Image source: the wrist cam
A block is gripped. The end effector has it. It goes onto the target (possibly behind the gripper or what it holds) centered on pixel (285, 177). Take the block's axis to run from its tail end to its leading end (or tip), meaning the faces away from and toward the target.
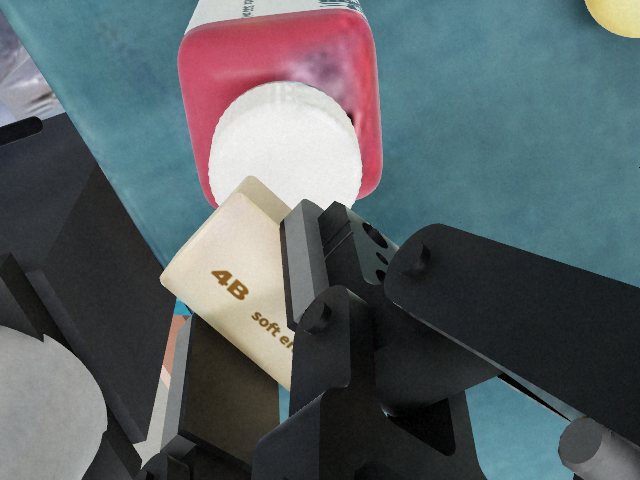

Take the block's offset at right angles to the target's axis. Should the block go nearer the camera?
Yes
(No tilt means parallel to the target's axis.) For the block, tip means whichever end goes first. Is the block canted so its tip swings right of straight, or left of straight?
Right
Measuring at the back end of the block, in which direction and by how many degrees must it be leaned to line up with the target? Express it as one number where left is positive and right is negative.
-8.7°
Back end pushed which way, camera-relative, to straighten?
Away from the camera.
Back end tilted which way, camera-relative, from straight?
Toward the camera.
